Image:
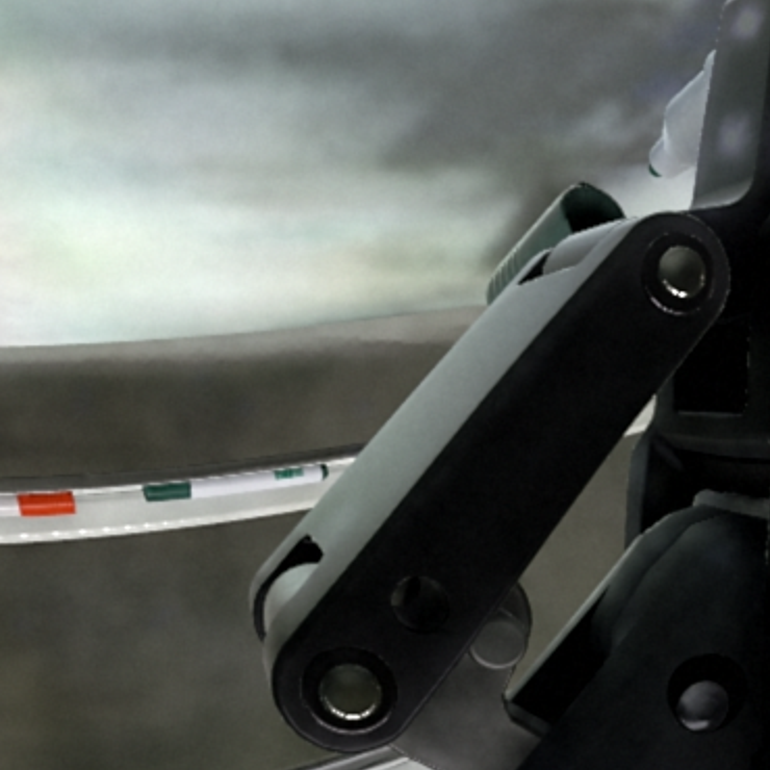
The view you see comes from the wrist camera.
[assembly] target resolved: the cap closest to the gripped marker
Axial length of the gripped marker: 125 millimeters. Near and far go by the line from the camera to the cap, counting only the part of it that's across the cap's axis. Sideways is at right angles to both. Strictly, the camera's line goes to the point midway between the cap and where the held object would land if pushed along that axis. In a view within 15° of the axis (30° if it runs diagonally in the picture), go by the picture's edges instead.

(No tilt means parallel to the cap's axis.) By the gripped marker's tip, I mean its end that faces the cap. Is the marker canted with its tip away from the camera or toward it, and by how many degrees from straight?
Tip away from the camera, 6°
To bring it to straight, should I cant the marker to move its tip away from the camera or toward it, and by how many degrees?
Tip toward the camera, 6°
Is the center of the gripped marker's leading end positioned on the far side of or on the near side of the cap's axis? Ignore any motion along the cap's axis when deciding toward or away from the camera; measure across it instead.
near side
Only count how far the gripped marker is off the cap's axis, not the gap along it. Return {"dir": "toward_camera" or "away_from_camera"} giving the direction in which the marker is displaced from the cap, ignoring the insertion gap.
{"dir": "toward_camera"}
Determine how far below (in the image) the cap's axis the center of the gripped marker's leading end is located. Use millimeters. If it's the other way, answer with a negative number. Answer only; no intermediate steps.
2
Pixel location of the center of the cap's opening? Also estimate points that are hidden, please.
(596, 218)
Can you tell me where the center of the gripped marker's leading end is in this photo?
(653, 172)
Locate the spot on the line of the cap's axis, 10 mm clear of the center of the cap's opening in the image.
(619, 193)
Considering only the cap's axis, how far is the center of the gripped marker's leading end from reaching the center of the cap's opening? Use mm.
23 mm
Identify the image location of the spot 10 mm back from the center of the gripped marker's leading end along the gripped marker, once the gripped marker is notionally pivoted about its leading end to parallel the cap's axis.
(682, 143)
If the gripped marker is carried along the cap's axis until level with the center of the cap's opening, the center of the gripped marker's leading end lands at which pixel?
(596, 230)
